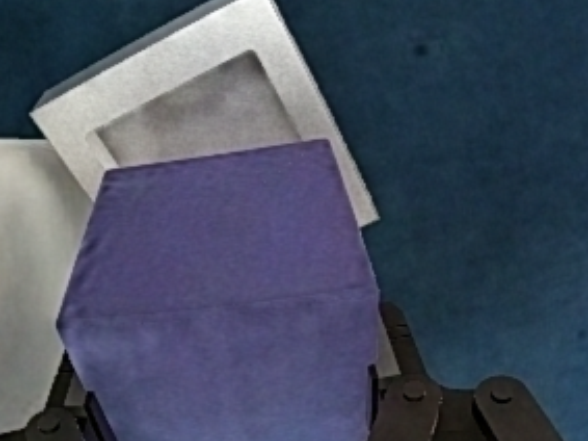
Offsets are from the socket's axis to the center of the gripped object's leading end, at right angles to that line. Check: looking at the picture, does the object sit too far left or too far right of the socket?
Too far right
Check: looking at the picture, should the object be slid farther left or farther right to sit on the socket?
Farther left
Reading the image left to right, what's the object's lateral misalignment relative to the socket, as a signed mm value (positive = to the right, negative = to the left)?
+6.6 mm
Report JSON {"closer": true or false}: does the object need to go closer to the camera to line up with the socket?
{"closer": true}
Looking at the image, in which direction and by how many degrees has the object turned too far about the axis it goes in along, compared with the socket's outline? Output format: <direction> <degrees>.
clockwise 19.2
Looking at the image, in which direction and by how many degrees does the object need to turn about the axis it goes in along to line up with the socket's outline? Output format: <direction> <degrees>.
counterclockwise 19.2
